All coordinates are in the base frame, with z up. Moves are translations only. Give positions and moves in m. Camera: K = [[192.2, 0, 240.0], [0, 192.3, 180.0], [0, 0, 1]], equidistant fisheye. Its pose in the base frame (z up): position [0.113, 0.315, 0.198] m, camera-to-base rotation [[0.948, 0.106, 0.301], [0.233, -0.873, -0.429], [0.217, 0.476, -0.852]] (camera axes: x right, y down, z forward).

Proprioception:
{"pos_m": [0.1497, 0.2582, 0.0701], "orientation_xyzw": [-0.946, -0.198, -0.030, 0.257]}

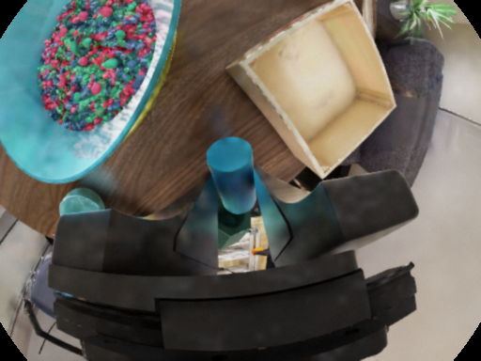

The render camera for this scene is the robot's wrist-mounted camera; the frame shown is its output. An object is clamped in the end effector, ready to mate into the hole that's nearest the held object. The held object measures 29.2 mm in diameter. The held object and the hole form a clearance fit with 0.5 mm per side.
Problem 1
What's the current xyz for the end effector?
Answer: [0.1497, 0.2582, 0.0701]
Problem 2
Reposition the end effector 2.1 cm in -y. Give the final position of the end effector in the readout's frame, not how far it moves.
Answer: [0.1497, 0.2372, 0.0701]
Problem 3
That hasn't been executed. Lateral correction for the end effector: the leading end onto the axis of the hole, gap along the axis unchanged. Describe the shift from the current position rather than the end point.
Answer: [0.0001, 0.0004, -0.0008]
